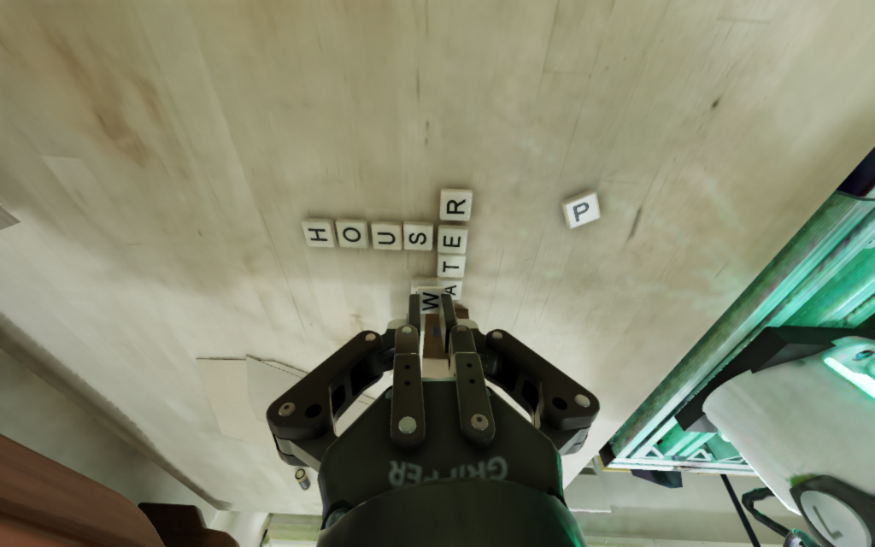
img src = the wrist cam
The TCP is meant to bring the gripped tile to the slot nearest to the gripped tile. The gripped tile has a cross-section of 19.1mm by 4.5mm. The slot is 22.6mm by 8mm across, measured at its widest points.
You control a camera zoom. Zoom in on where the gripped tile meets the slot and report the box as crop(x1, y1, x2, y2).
crop(360, 250, 490, 380)
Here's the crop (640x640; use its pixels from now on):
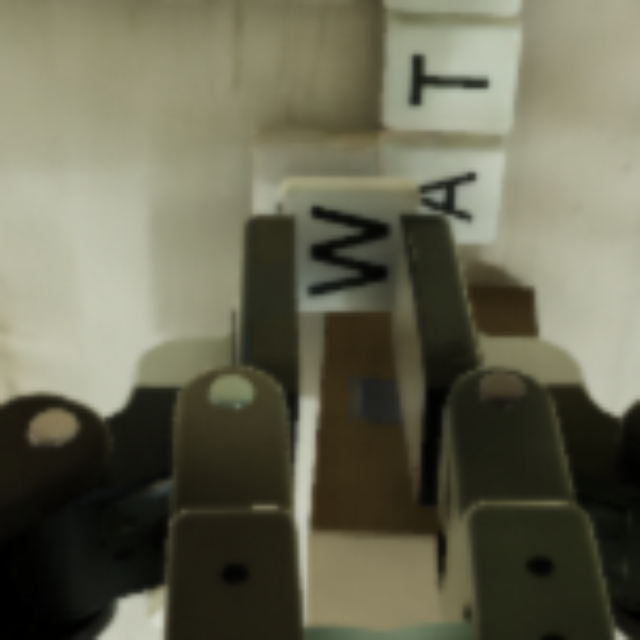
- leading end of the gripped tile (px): [346, 306]
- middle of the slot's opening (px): [435, 402]
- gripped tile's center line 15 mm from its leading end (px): [350, 209]
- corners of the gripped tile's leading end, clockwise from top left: [279, 298], [411, 298], [414, 313], [279, 313]
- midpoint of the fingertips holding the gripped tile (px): [347, 270]
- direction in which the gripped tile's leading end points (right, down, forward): [-0.04, 0.94, 0.34]
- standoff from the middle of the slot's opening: 17.0 mm
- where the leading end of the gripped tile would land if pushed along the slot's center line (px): [343, 388]
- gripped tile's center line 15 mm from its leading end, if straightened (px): [349, 226]

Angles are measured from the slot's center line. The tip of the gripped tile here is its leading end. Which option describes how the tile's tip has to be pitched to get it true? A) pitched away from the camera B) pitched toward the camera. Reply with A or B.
A

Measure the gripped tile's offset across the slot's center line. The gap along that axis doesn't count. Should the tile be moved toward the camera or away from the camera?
toward the camera

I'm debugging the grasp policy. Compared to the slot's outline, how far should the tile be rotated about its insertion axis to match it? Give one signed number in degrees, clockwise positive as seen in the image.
5°

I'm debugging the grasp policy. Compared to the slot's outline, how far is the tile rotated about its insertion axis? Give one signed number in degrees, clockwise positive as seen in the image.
-5°

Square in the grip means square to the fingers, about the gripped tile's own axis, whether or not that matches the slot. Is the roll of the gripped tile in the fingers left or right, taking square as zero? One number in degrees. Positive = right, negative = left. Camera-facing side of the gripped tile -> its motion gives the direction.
1
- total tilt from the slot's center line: 16 degrees
